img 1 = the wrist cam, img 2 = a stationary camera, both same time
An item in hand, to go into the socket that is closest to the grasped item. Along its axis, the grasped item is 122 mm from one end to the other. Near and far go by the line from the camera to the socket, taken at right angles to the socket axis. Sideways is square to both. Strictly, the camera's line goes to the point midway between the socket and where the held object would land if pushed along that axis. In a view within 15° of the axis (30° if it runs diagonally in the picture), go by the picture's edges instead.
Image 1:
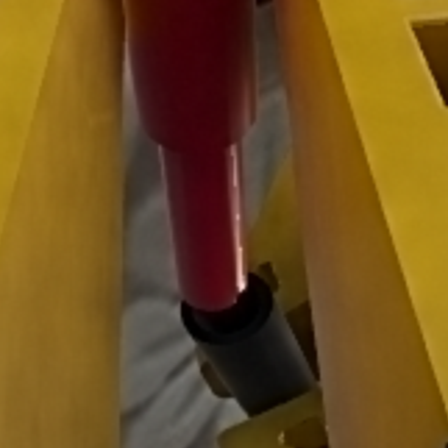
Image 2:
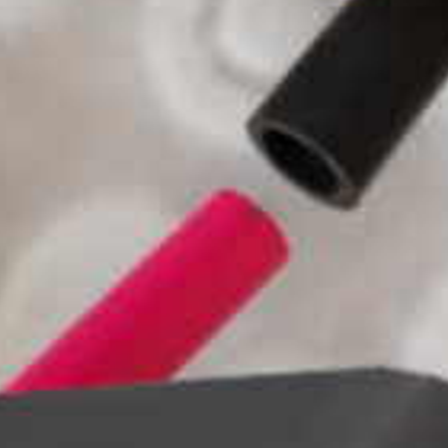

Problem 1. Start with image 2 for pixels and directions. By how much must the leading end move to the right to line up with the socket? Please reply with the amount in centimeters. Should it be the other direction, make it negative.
0.00
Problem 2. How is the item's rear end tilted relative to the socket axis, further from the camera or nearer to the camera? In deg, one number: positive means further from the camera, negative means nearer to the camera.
-9.8
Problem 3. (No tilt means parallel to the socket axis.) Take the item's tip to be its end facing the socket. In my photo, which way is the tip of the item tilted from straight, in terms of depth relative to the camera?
Away from the camera
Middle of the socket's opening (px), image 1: (226, 305)
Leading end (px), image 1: (212, 281)
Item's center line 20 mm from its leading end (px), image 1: (204, 191)
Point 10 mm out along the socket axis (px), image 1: (203, 266)
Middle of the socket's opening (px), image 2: (300, 163)
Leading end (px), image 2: (249, 230)
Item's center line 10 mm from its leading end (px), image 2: (151, 324)
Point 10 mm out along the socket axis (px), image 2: (218, 270)
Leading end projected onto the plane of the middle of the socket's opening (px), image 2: (301, 164)
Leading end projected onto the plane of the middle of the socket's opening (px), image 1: (226, 305)
